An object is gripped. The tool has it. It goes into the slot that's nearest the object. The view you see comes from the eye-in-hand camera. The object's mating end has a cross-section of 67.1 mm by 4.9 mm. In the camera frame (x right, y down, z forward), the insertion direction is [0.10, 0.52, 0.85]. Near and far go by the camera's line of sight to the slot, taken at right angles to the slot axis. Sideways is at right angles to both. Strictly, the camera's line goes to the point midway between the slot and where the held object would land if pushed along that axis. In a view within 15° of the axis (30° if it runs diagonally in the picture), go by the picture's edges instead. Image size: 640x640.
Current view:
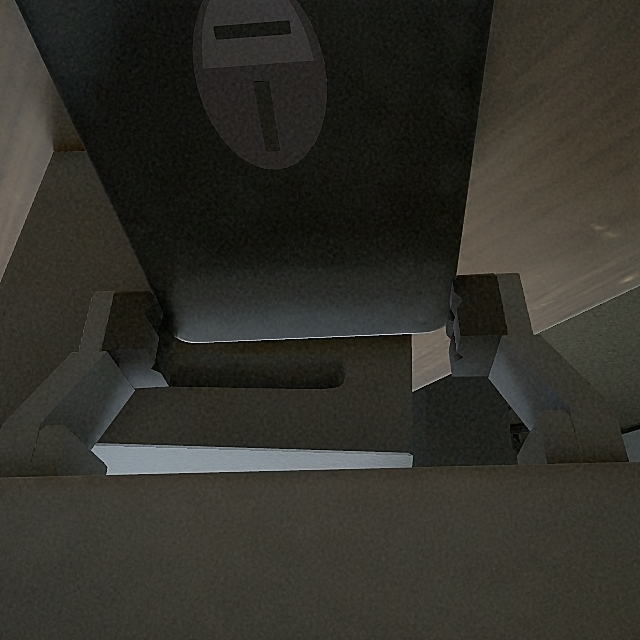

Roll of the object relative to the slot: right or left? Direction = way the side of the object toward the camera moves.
right
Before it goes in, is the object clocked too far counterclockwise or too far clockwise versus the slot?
counterclockwise
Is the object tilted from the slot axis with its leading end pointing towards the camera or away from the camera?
towards
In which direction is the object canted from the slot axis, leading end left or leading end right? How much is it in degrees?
2.8° left
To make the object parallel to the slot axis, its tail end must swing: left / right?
left
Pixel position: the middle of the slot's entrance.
x=208, y=370
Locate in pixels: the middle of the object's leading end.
x=310, y=333
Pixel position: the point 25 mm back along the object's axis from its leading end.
x=298, y=265
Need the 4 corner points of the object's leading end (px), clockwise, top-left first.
x=186, y=333, x=438, y=321, x=440, y=335, x=184, y=346
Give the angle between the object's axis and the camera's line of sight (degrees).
36.2
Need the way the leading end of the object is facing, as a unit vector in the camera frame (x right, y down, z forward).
[0.09, 0.60, 0.80]
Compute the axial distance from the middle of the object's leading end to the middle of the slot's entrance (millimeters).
12.0
